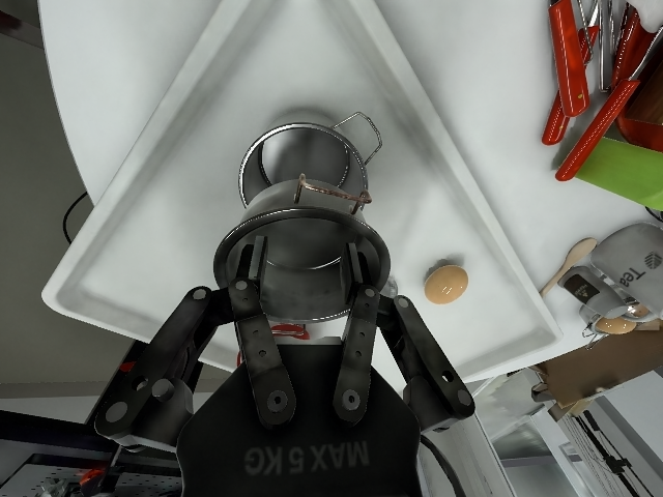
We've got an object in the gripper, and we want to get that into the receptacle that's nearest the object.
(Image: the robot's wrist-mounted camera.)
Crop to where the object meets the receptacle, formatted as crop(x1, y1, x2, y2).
crop(200, 40, 460, 300)
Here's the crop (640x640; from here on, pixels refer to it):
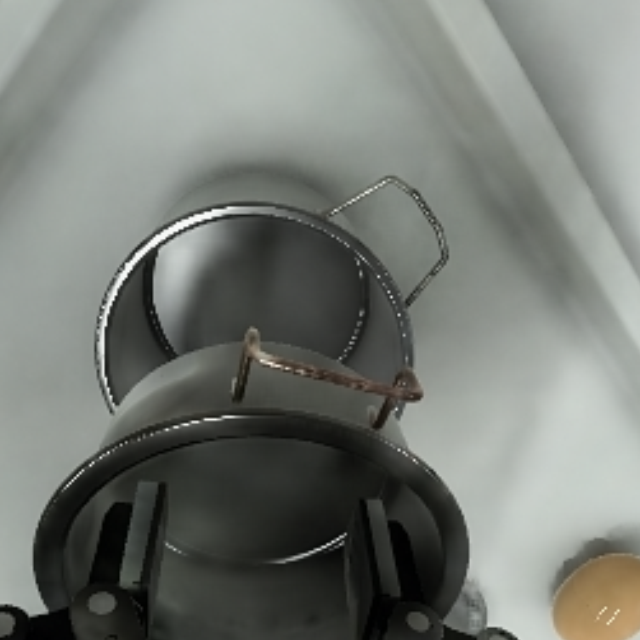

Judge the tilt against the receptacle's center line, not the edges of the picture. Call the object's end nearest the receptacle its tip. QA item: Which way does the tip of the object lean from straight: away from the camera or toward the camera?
The tip leans 6° toward the camera.

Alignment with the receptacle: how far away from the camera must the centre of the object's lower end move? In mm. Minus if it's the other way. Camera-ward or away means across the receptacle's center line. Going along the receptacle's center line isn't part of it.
-18.2

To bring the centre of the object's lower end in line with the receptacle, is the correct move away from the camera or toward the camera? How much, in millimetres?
toward, 18.2 mm

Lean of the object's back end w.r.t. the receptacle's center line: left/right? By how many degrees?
0 degrees

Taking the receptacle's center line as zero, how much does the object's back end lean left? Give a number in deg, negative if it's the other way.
0
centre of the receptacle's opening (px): (259, 375)
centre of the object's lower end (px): (258, 469)
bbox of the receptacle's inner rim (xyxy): [107, 217, 402, 493]
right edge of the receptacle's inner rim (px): (403, 378)
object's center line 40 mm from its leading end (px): (259, 573)
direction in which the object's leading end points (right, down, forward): [-0.08, -0.69, 0.72]
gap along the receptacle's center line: 24.4 mm
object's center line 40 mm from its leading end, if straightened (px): (258, 562)
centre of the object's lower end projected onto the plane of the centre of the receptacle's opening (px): (258, 428)
